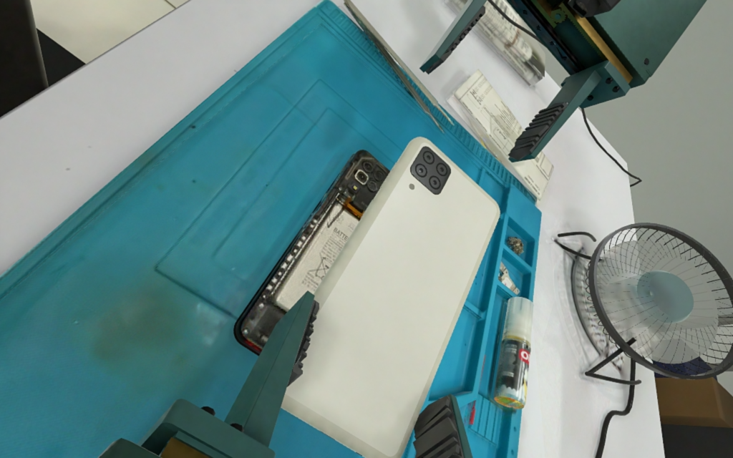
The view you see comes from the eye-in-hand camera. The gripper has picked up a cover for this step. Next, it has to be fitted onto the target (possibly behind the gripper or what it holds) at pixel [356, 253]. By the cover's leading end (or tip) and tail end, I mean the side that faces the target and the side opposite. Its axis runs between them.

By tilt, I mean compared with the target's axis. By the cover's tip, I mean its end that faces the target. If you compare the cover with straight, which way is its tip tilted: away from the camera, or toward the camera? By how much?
Away from the camera, 9.2 degrees
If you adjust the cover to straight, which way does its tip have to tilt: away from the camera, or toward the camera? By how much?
Toward the camera, 9.2 degrees
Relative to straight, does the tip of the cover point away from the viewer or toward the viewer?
away
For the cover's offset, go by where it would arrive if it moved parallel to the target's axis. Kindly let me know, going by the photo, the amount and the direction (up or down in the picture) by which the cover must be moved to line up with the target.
Up, 26.0 mm
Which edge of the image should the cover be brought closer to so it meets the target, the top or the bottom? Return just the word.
top
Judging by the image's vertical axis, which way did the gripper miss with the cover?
Down
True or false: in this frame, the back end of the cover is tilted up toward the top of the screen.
False
